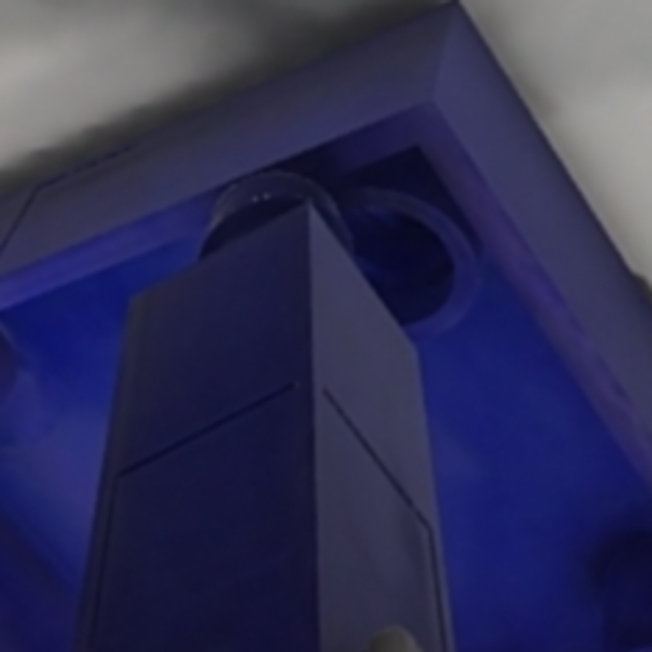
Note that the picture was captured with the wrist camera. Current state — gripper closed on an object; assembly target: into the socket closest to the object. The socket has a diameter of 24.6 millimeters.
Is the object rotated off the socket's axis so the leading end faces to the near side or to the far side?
far side
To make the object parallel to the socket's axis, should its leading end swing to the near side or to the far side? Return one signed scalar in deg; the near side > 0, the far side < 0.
+9
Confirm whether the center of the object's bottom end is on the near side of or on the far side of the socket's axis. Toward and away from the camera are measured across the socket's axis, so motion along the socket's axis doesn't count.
near side
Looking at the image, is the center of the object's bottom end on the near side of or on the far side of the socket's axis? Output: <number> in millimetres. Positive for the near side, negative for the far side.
+8.6
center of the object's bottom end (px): [275, 225]
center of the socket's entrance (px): [379, 267]
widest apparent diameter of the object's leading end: 131 px
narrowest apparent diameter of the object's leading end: 110 px
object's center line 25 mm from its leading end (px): [274, 322]
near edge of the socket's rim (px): [398, 210]
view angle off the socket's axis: 41°
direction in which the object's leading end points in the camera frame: [-0.03, -0.38, 0.93]
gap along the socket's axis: 7.8 mm
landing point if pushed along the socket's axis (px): [286, 195]
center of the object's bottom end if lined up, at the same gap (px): [371, 299]
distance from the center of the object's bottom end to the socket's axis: 19.9 mm
